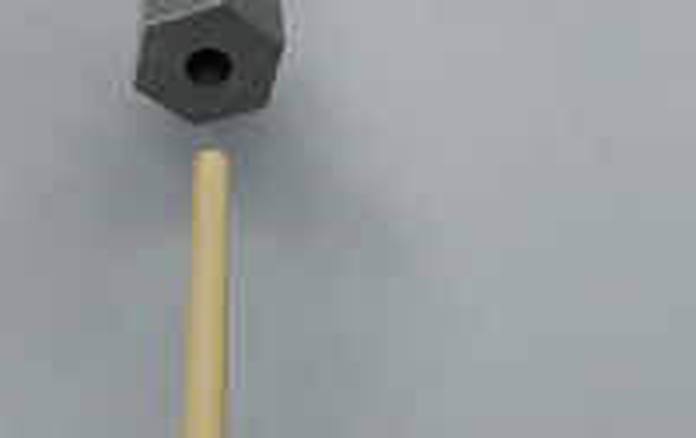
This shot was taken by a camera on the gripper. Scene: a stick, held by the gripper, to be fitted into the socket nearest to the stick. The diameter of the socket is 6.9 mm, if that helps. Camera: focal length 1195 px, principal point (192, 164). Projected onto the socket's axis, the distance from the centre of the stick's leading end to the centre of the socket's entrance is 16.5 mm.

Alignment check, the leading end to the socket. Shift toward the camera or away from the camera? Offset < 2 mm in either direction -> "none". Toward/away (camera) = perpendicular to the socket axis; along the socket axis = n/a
toward

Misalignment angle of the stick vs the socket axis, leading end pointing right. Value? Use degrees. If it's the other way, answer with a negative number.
2

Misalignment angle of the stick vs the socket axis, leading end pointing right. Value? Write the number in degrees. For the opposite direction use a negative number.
2
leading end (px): (212, 161)
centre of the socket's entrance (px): (208, 67)
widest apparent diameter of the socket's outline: 48 px
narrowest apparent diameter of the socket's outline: 37 px
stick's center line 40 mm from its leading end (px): (205, 407)
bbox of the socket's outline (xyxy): [184, 48, 231, 86]
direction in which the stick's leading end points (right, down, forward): [0.03, -0.68, 0.73]
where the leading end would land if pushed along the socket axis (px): (210, 84)
